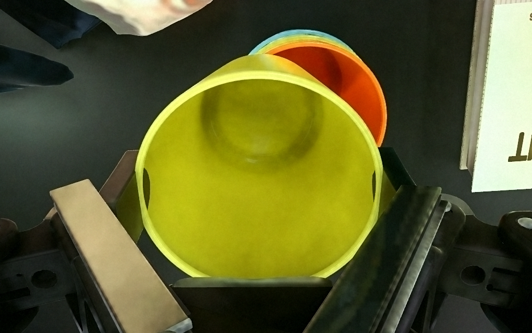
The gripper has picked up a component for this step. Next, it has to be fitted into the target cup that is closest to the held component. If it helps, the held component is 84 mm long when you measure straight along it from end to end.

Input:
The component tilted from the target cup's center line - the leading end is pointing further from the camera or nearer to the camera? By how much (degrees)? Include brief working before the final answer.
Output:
If it were straight, the component would be seen about 17° from end-on
It's seen about 18° from end-on
Its back end leans 18 - 17 = 1° further from the camera, so its leading end points nearer to the camera
Answer: nearer, 1°

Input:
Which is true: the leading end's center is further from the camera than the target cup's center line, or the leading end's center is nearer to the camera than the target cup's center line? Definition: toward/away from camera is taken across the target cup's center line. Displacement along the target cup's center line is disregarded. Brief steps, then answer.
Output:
Leading end at (261, 112), target cup at (305, 124)
Gap along the axis ≈ 0.8 mm
Pushed straight in, it lands at (261, 112)
Its miss has a component of 15.9 px nearer to the camera
Scale that way ≈ 2.0 px/mm
Offset = 15.9 / 2.0 = 8.0 mm
Answer: nearer

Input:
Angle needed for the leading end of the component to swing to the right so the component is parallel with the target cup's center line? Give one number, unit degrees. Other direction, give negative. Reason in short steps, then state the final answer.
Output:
Leading end at (261, 112)
50 mm back along its center line: (260, 153)
If it were straight, that would be at (259, 152)
The difference has a component of 1.0 px to the right
At about 2.65 px/mm, that's 1.0 / 2.65 = 0.4 mm
Its back end leans asin(0.4 / 50) = 0° that way
Answer: 0
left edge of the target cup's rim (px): (229, 130)
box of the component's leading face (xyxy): [207, 57, 316, 162]
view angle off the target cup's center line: 19°
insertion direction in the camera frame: [0.01, -0.40, 0.91]
